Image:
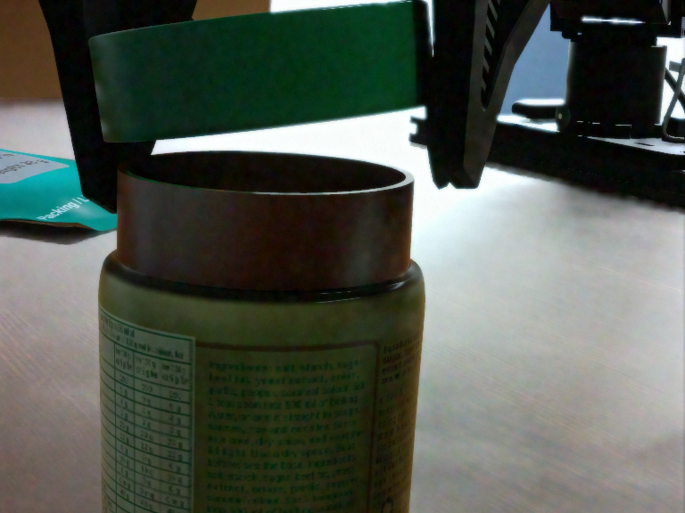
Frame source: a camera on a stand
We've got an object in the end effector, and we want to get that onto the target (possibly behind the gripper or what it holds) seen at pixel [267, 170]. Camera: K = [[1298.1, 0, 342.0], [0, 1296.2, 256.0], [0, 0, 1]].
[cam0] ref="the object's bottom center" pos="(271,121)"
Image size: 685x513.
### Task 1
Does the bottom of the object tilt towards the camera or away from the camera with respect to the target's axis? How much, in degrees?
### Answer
4° towards

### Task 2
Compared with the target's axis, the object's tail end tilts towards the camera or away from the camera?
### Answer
Away

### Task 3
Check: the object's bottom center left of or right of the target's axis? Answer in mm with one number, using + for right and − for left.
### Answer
0.5

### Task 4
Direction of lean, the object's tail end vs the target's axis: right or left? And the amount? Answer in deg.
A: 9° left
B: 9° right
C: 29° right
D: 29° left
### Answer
A

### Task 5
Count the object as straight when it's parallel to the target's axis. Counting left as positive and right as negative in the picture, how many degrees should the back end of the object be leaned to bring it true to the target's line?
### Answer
-9°
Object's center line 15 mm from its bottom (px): (262,45)
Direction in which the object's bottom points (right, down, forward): [0.11, 0.98, 0.15]
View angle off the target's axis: 82°
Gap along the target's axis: 9.6 mm
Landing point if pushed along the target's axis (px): (269,169)
